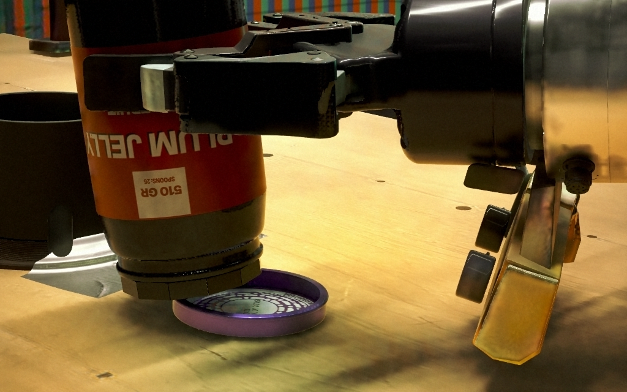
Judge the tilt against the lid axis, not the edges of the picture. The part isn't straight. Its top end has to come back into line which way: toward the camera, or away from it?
toward
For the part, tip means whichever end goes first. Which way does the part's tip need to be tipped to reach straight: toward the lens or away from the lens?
Away from the lens, by 2.5°.
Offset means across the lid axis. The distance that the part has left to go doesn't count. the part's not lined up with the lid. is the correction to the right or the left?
to the right
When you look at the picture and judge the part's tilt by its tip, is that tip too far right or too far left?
The tip is too far right.
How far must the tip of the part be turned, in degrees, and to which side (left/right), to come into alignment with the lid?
8.0 degrees, left
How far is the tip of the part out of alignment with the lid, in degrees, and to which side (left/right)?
8.0 degrees, right
